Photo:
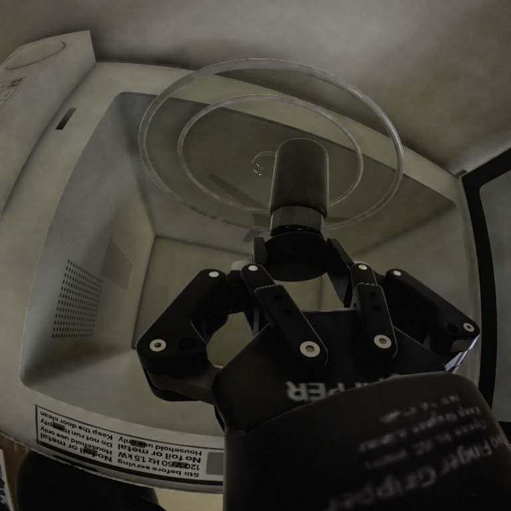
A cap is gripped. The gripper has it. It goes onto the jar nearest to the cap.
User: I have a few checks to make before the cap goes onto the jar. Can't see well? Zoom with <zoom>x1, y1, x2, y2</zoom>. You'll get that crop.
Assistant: <zoom>230, 180, 350, 300</zoom>
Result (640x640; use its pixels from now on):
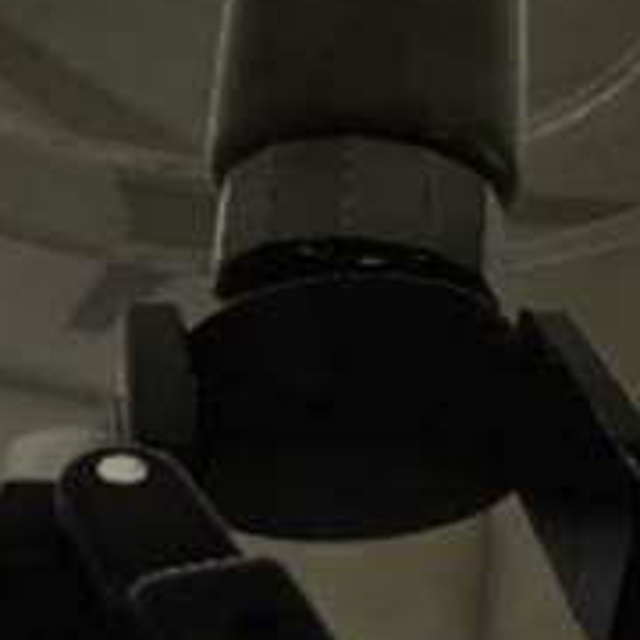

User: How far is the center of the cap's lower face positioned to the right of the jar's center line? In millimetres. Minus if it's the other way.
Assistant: -0.5

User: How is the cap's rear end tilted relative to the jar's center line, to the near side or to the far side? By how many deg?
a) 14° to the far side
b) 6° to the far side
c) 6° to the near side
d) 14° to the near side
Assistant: c

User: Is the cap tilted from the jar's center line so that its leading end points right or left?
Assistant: left

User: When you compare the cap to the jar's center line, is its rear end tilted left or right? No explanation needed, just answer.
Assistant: right

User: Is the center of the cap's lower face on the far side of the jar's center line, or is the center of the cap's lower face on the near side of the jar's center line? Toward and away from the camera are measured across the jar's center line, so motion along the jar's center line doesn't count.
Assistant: near side
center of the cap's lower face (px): (345, 356)
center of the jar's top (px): (354, 299)
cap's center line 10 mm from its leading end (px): (351, 431)
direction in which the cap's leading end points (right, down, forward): [0.00, -0.90, 0.43]
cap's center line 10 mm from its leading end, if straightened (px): (338, 434)
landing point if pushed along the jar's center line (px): (351, 287)
